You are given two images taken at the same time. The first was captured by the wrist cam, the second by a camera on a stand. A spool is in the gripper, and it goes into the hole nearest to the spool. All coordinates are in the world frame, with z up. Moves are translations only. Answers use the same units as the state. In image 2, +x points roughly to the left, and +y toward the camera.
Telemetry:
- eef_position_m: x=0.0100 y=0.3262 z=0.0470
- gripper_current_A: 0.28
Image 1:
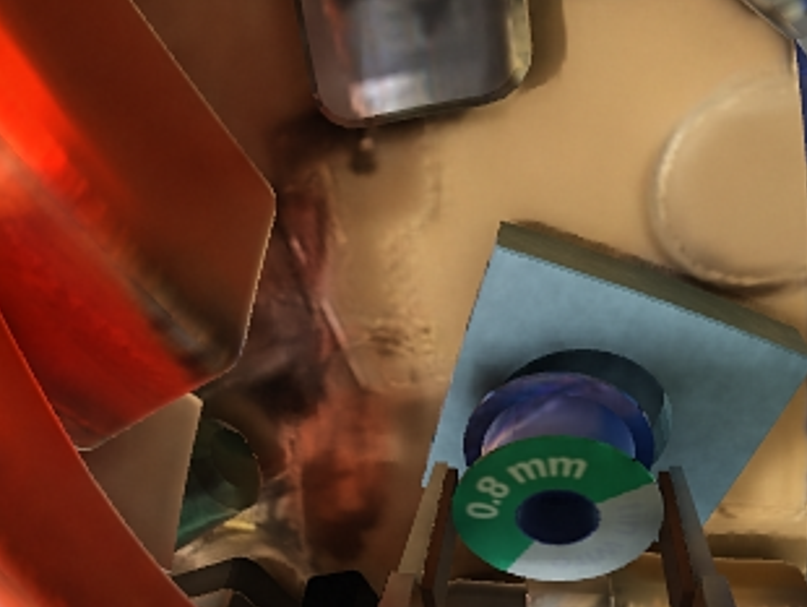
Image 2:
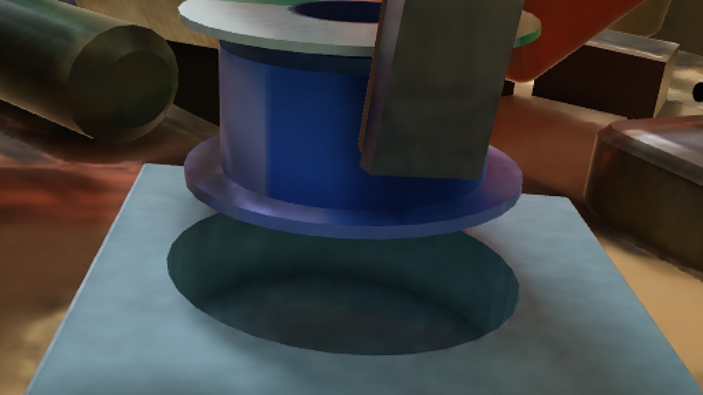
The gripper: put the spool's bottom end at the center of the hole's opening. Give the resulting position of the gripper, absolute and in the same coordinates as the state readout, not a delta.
x=0.0104 y=0.3338 z=0.0336
